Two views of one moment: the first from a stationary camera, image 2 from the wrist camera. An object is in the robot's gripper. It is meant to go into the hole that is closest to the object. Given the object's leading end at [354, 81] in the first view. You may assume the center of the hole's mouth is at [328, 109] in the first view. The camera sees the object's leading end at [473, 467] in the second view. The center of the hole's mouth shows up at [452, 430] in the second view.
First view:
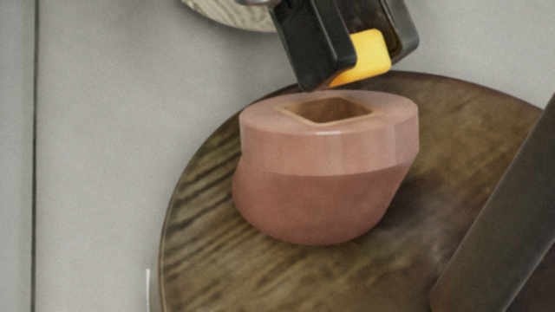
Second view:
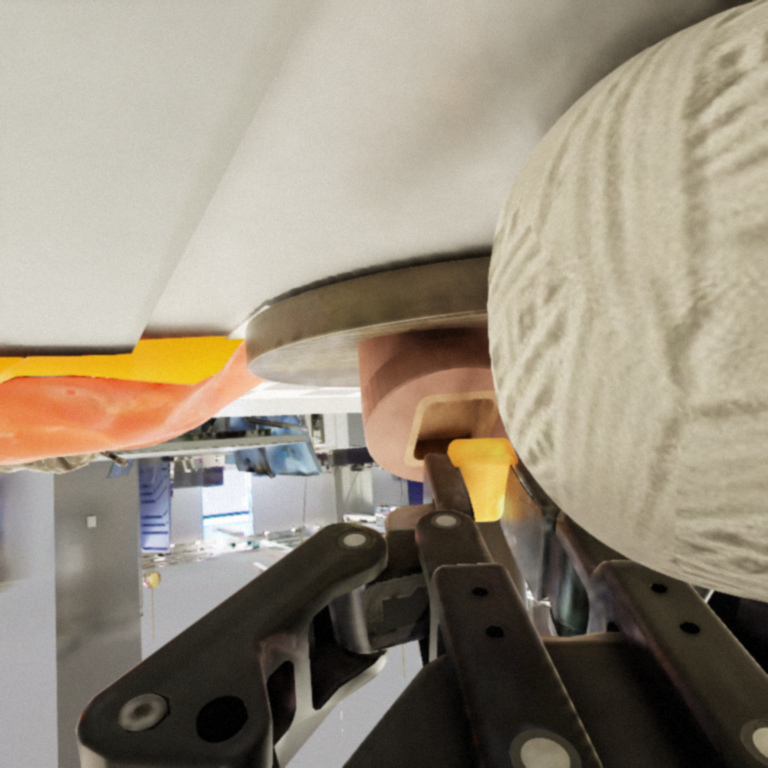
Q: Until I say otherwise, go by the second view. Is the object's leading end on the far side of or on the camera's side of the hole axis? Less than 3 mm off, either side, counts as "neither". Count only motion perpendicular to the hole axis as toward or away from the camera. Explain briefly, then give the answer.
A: The second view: leading end at [473, 467], hole at [452, 430]
The first view: leading end at [354, 81], hole at [328, 109]
Let g be the gap along the axis, d the offset away from the second view's camera, and s the offset to the right in the second view
s ≈ 2.8 mm
In the second view it looks 10.9 mm out along the axis: 0.77 g + 0.64 d - 0.01 s = 10.9
In the first view it looks 7.2 mm out along the axis: 0.97 g - 0.16 d + 0.17 s = 7.2
Solving: g = 8.1 mm, d = 7.3 mm
So: Far side
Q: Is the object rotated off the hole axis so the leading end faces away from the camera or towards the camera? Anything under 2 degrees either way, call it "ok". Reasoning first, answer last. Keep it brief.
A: If it were straight, the object would be seen about 54° from end-on
It's seen about 38° from end-on
Its rear end leans 54 - 38 = 16° towards the camera, so its leading end points away from the camera
So: Away
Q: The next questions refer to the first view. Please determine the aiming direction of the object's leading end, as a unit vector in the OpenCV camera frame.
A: [0.26, 0.96, 0.07]
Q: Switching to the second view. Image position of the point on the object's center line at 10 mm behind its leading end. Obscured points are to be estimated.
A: [479, 490]
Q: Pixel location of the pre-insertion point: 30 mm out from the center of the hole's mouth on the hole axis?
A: [477, 525]
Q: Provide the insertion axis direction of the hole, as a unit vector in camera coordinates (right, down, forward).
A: [-0.12, -0.70, 0.71]
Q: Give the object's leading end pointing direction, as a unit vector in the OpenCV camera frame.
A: [-0.04, -0.48, 0.88]
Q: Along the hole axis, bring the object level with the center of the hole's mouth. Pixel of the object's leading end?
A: [466, 444]
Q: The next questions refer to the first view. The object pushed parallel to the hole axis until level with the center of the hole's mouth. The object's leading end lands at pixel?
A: [356, 110]
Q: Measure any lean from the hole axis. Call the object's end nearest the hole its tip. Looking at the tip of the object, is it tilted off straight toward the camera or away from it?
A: Toward
